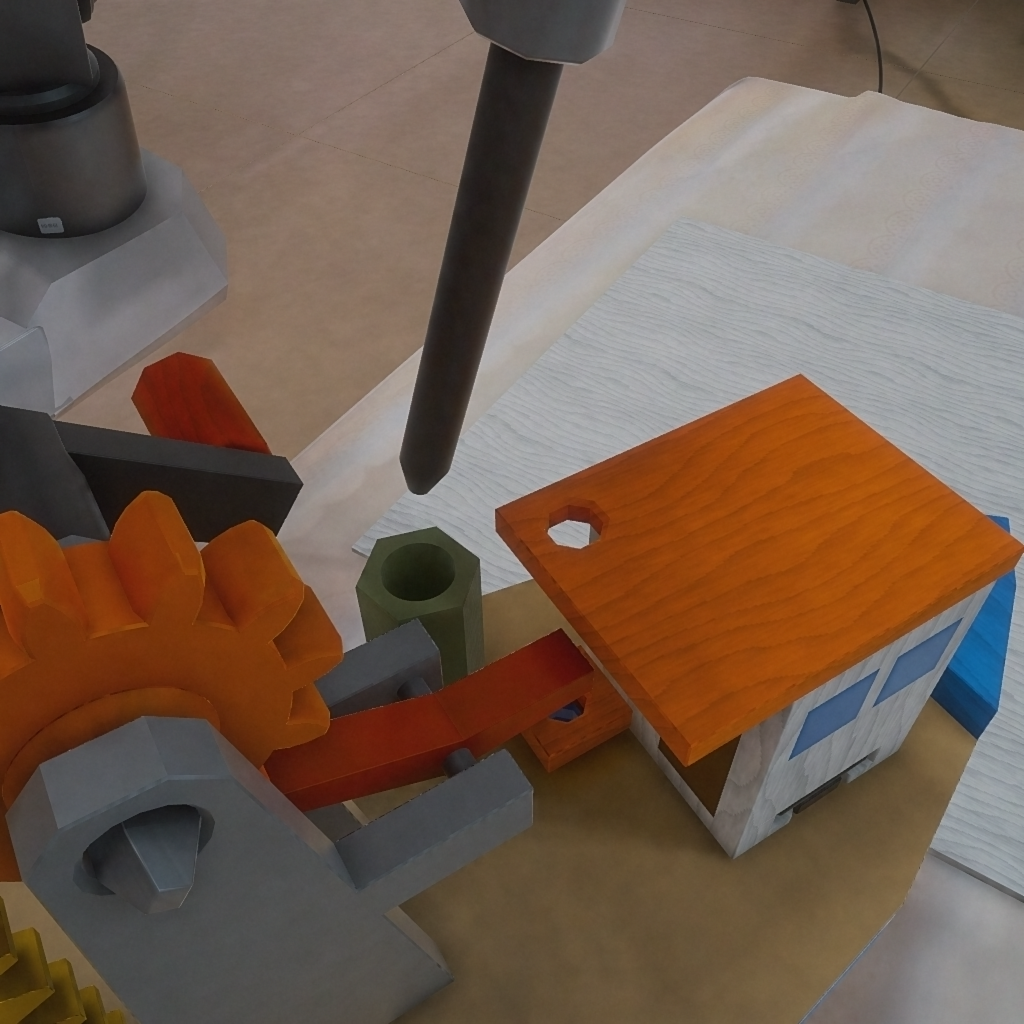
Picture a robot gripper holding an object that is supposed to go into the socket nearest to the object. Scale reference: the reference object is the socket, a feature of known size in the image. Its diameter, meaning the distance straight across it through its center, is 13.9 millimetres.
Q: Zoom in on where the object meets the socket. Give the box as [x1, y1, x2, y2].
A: [210, 330, 570, 690]
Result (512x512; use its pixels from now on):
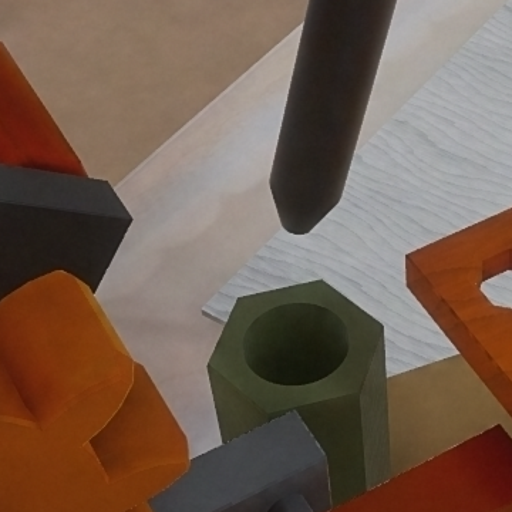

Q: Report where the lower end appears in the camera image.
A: [296, 223]

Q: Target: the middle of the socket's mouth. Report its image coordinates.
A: [296, 343]

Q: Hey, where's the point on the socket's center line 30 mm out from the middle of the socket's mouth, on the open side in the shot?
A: [275, 174]

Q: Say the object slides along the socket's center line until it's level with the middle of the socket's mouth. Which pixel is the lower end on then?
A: [305, 302]

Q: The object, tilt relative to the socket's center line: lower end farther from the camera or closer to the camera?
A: Farther

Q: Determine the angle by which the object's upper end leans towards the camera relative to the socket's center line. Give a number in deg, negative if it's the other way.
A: 4

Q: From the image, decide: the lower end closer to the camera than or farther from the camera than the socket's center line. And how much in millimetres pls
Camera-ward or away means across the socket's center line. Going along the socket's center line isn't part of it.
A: 6.7 mm farther

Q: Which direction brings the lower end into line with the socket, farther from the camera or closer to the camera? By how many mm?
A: 6.7 mm closer

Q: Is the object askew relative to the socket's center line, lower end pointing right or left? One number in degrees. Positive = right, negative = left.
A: -14

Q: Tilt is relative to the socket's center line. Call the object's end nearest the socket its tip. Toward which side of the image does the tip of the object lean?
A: Left
